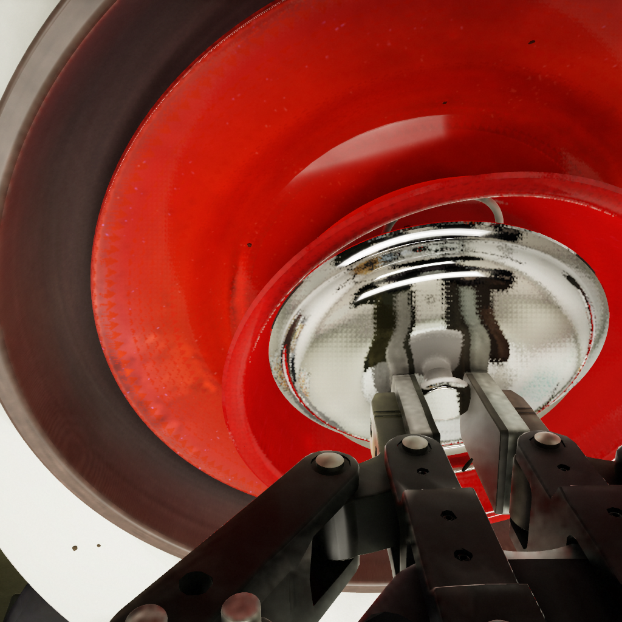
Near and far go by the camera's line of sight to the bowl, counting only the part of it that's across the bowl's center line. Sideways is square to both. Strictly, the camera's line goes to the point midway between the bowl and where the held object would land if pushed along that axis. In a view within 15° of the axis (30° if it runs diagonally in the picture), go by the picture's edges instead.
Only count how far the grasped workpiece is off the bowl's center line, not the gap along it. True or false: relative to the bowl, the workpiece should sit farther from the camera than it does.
True
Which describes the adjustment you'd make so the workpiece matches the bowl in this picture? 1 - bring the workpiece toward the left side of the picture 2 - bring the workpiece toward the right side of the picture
2
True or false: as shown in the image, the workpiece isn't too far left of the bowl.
False
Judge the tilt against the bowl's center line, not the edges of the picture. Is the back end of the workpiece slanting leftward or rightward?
It slants leftward.
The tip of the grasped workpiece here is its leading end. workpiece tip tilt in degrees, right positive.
6
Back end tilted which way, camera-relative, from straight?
Away from the camera.
